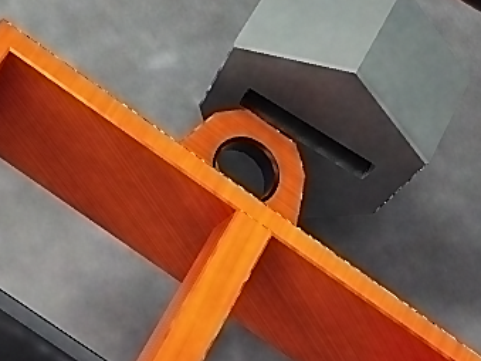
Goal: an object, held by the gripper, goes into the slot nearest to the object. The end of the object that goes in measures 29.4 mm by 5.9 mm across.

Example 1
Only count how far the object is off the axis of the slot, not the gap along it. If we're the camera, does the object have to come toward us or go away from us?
away from us

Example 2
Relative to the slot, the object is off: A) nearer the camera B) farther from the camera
A

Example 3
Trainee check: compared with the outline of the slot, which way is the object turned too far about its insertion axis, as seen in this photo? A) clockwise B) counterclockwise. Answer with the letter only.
A

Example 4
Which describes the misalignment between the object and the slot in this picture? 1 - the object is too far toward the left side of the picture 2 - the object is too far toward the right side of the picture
1
